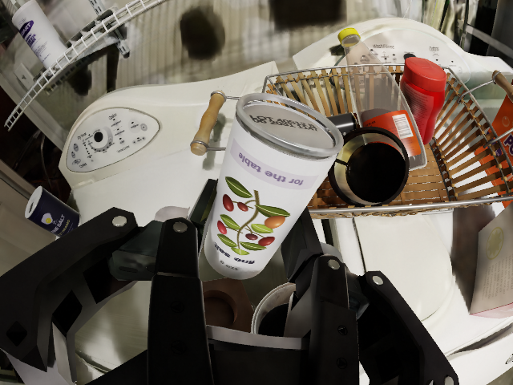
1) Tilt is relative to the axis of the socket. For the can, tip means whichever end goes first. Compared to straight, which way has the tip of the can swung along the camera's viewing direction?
Away from the camera
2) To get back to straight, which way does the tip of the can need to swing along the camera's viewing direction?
Toward the camera
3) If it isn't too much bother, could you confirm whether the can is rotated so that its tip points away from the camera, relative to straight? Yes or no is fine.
Yes
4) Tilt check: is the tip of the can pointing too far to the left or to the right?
left
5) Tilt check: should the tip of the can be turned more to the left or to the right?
right
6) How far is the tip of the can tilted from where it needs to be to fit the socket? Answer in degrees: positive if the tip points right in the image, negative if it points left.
-2°
